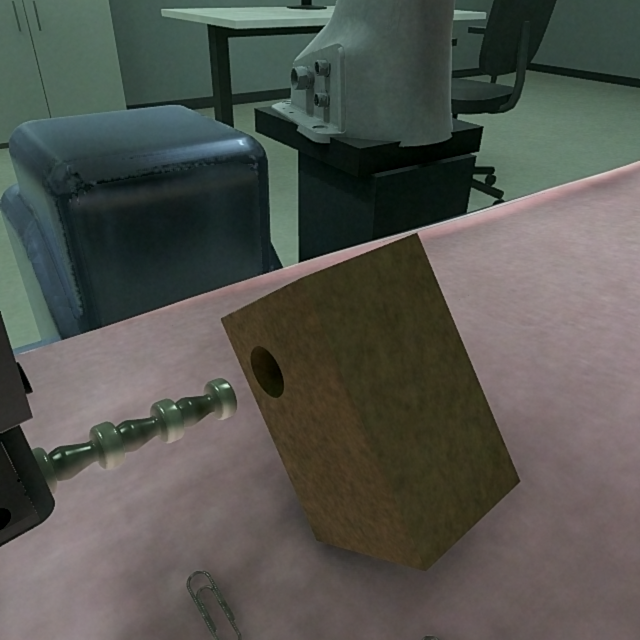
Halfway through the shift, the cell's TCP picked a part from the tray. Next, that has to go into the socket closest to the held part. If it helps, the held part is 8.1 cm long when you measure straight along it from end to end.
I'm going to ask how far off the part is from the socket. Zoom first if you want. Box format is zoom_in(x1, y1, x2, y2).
zoom_in(60, 210, 370, 520)
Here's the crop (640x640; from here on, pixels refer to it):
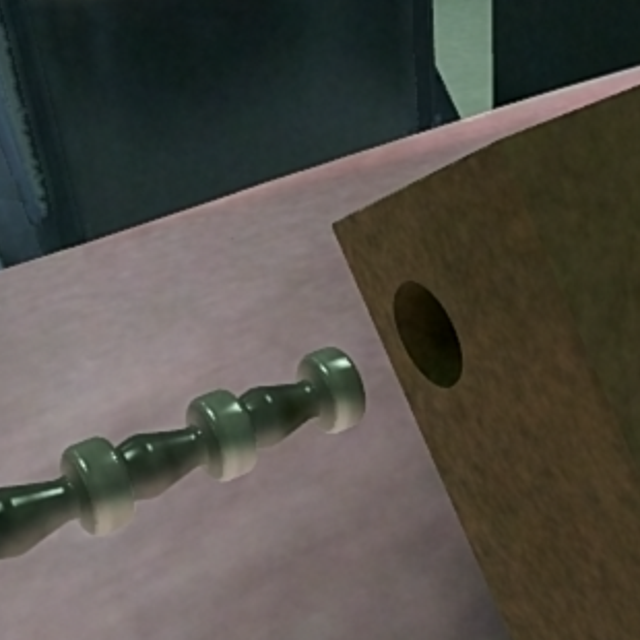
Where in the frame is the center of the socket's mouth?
(426, 335)
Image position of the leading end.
(346, 383)
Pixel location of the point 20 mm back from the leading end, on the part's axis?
(214, 436)
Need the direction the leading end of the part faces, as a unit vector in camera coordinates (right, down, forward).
[0.75, -0.26, 0.60]
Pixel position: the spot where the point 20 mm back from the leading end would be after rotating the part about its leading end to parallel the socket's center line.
(216, 448)
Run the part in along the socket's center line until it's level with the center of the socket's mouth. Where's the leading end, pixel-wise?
(436, 338)
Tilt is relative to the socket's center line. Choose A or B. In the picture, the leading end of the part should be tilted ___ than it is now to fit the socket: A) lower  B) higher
B
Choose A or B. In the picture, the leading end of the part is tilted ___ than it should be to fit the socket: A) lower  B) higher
A
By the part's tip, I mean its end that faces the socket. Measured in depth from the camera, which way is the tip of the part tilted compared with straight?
Away from the camera
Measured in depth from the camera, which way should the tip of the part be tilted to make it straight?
Toward the camera
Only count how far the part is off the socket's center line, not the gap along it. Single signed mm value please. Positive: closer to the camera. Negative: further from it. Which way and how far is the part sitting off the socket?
2.3
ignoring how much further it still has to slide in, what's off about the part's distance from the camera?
it's too close
